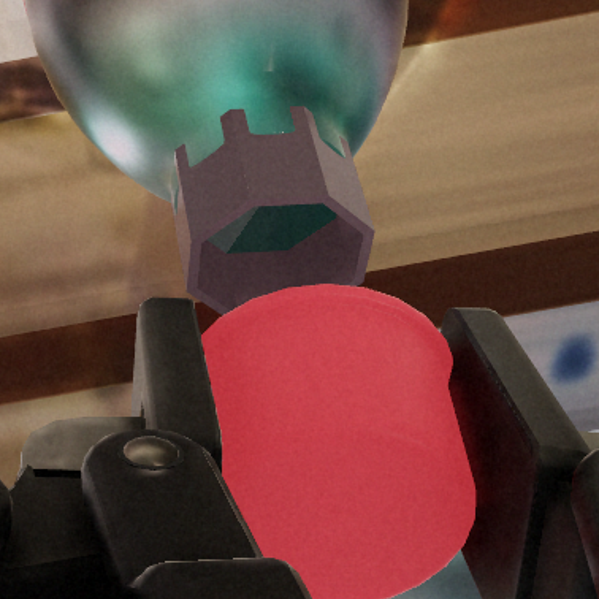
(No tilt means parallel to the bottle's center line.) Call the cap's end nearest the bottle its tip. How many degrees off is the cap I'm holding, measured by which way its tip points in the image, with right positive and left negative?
3°
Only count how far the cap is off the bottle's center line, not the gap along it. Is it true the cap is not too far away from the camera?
Yes
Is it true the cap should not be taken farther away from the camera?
No
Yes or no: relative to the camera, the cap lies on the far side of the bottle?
No
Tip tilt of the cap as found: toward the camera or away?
As found, the tip is tilted 9° away from the camera.
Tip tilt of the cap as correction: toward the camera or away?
As correction, the tip should be tilted 9° toward the camera.
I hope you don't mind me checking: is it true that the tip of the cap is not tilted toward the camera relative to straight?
Yes
